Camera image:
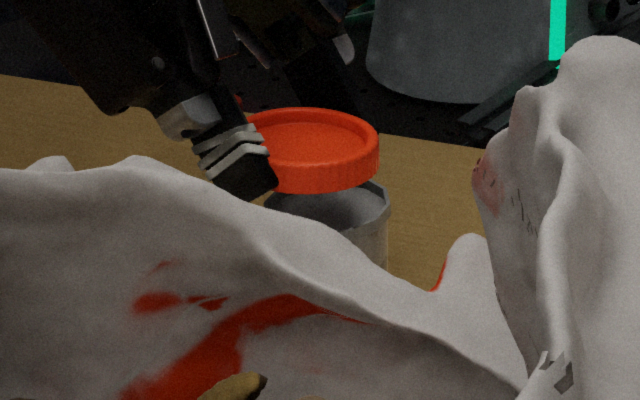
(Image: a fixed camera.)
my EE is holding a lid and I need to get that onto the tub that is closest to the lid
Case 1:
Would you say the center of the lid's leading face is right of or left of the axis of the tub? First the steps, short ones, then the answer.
Bottom at [303, 162], tub at [326, 203]
Gap along the axis ≈ 23.4 mm
Pushed straight on, it lands at [310, 222]
Its miss has a component of 18.1 px left
Scale that way ≈ 2.86 px/mm
Offset = 18.1 / 2.86 = 6.3 mm
Answer: Left
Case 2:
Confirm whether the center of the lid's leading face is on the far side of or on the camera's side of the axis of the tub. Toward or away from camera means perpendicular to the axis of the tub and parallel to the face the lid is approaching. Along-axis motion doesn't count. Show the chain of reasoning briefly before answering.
Bottom at [303, 162], tub at [326, 203]
Gap along the axis ≈ 23.4 mm
Pushed straight on, it lands at [310, 222]
Its miss has a component of 17.6 px towards the camera
Scale that way ≈ 1.37 px/mm
Offset = 17.6 / 1.37 = 12.8 mm
Answer: Camera's side
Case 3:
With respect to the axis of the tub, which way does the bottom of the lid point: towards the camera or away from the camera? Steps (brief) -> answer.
Bottom at [303, 162]
10 mm back along its center line: [304, 135]
If it were straight, that would be at [300, 135]
The difference has a component of 0.5 px away from the camera
At about 1.29 px/mm, that's 0.5 / 1.29 = 0.4 mm
Its top leans asin(0.4 / 10) = 2° that way, so its bottom points towards the camera
Answer: Towards
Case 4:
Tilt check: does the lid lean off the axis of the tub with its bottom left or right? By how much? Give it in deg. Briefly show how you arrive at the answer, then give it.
Bottom at [303, 162]
10 mm back along its center line: [304, 135]
If it were straight, that would be at [300, 135]
The difference has a component of 3.3 px right
At about 2.97 px/mm, that's 3.3 / 2.97 = 1.1 mm
Its top leans asin(1.1 / 10) = 6° that way, so its bottom points left
Answer: 6° left
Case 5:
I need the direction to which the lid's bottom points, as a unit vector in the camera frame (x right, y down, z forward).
[-0.02, 0.90, 0.43]
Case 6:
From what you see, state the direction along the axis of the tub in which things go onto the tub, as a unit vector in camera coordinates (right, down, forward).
[0.09, 0.88, 0.47]
